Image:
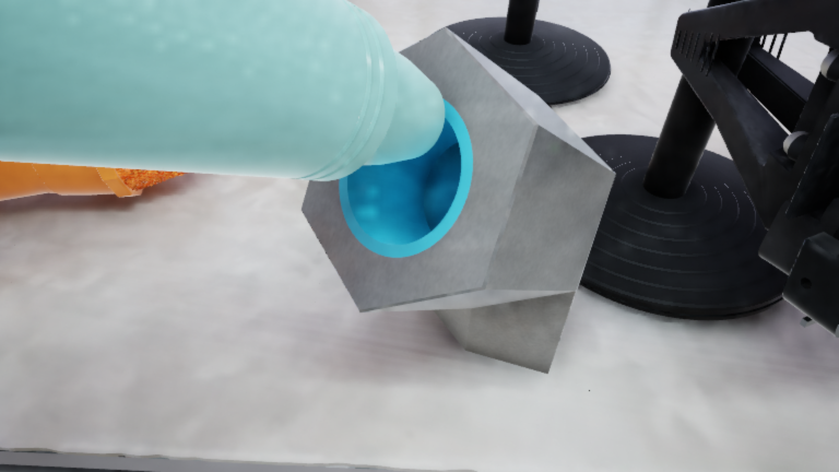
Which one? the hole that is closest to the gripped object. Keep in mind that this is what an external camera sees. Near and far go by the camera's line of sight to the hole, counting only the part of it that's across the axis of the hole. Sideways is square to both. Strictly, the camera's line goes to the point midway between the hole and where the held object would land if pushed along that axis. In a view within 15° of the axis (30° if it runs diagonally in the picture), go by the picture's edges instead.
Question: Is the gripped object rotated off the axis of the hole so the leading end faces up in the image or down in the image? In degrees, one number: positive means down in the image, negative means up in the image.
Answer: -5

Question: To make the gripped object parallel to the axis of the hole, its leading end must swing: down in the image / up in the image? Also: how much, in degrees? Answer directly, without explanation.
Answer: Down, 5°

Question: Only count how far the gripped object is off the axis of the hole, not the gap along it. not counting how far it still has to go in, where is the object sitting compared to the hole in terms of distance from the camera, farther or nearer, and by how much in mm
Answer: nearer, 0.8 mm

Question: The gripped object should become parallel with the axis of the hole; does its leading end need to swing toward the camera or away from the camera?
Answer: Toward

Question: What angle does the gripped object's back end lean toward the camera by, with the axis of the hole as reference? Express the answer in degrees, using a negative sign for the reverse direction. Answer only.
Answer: +6

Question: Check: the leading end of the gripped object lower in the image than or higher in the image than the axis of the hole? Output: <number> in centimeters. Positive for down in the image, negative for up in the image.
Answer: -1.20

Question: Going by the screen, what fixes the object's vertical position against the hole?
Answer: Bring it lower
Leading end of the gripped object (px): [413, 118]
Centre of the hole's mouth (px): [399, 173]
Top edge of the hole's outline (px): [424, 104]
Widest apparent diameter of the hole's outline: 144 px
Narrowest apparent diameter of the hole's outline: 111 px
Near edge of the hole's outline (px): [455, 196]
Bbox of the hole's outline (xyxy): [347, 103, 461, 245]
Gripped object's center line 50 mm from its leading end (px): [206, 59]
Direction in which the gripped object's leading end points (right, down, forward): [0.54, -0.03, 0.84]
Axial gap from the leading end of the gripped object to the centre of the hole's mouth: 0.30 cm
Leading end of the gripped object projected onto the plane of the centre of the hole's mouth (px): [421, 122]
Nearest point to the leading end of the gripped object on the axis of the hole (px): [391, 171]
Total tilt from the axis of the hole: 8°
